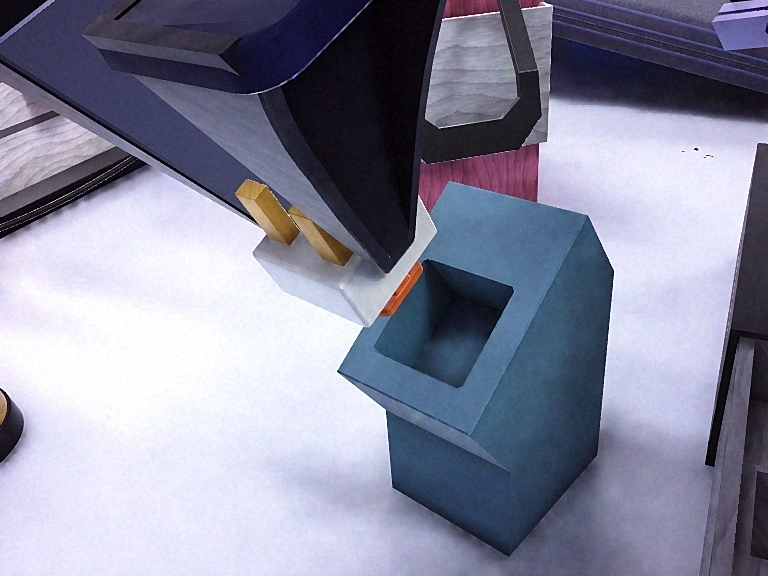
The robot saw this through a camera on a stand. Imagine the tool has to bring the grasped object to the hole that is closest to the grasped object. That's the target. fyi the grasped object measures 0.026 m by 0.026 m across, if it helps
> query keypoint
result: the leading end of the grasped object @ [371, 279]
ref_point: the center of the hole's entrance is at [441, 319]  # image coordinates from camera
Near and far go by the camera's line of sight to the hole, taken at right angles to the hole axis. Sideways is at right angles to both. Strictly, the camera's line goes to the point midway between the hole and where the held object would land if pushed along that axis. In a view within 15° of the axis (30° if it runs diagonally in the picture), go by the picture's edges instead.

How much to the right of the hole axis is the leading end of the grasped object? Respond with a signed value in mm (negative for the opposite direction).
-5.4
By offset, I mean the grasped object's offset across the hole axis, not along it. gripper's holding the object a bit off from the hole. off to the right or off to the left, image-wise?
to the left
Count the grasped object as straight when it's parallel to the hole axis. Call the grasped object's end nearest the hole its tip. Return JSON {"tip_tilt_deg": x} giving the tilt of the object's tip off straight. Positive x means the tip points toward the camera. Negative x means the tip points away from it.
{"tip_tilt_deg": 2}
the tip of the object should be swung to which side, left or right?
right
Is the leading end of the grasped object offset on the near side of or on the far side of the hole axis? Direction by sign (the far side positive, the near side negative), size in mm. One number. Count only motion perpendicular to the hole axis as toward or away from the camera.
+4.1
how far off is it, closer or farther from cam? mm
farther, 4.1 mm
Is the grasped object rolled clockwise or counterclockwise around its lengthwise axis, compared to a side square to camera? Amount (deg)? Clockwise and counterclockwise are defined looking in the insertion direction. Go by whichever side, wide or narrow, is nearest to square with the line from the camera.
27° counterclockwise
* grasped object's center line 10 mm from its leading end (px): [352, 252]
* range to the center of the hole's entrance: 18.6 cm
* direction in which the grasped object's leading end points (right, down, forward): [0.38, 0.56, 0.74]
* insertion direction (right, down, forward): [0.45, 0.46, 0.76]
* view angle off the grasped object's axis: 44°
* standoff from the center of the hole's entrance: 22.9 mm
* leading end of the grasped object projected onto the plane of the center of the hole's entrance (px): [415, 325]
